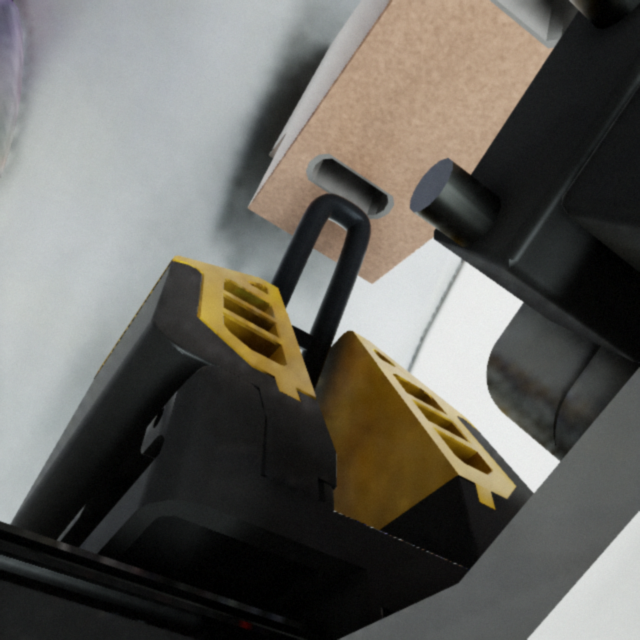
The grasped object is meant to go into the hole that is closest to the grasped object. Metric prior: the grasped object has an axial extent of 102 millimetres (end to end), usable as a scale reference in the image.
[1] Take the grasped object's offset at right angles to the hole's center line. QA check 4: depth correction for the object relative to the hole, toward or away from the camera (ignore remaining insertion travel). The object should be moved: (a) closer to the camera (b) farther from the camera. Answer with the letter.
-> a
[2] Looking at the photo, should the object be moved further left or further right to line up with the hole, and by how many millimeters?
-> Further left, 0.8 mm
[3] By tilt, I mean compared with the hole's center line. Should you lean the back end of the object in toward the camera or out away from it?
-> toward
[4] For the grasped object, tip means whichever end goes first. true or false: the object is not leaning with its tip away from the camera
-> true
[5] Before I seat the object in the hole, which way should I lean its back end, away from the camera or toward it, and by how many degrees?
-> Toward the camera, by 13 degrees.
